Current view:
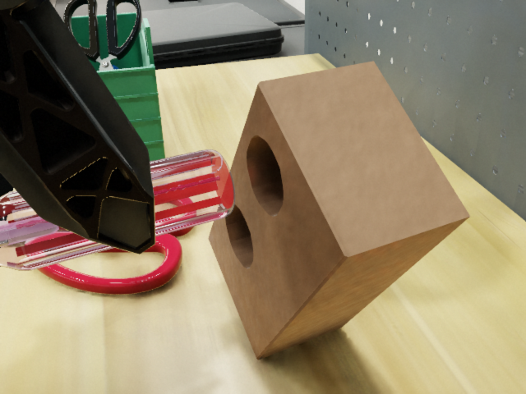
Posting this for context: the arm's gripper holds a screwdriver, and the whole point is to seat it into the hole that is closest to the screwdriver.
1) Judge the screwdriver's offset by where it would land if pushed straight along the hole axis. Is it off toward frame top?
Yes
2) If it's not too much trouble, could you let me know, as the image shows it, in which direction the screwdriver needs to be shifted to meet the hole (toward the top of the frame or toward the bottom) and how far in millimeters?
Toward the bottom of the frame, 1.6 mm
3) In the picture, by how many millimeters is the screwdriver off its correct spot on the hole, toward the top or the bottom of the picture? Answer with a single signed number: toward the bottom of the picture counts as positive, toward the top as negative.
-1.6 mm
